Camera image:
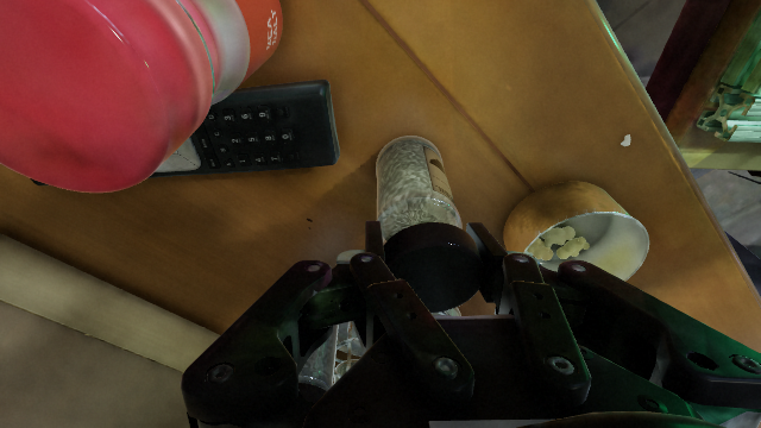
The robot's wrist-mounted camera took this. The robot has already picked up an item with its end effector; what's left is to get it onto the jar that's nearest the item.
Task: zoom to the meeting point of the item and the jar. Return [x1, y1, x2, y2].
[350, 130, 520, 300]
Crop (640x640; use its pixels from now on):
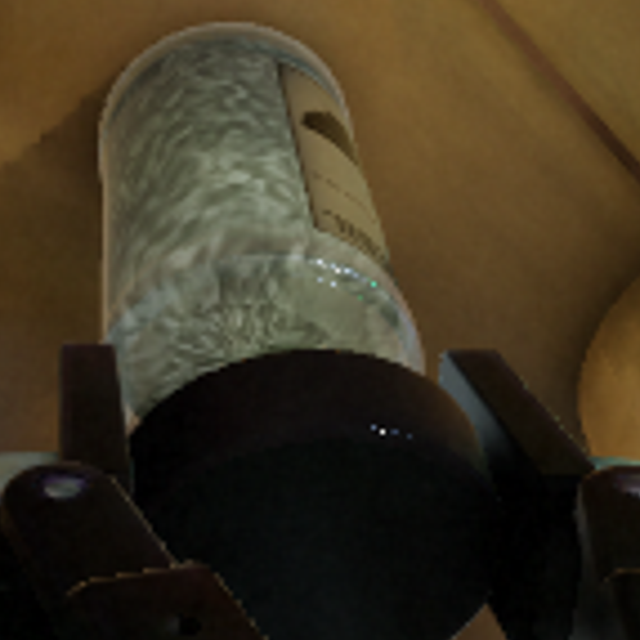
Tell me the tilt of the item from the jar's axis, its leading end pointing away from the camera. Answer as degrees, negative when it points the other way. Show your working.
If it were straight, the item would be seen about 45° from end-on
It's seen about 46° from end-on
Its tail end leans 46 - 45 = 1° further from the camera, so its leading end points nearer to the camera
So: -1
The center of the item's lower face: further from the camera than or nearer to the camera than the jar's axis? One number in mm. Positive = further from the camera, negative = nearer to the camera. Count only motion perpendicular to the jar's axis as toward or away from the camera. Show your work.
Leading end at [294, 491], jar at [261, 395]
Gap along the axis ≈ 21.6 mm
Pushed straight on, it lands at [276, 378]
Its miss has a component of 14.6 px nearer to the camera
Scale that way ≈ 5.74 px/mm
Offset = 14.6 / 5.74 = 2.5 mm
So: -2.5
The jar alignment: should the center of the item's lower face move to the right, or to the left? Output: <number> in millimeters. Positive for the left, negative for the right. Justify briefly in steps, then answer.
Leading end at [294, 491], jar at [261, 395]
Gap along the axis ≈ 21.6 mm
Pushed straight on, it lands at [276, 378]
Its miss has a component of 17.4 px to the right
Scale that way ≈ 7.51 px/mm
Offset = 17.4 / 7.51 = 2.3 mm
So: 2.3
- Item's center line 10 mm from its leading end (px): [306, 554]
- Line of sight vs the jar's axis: 40°
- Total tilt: 2°
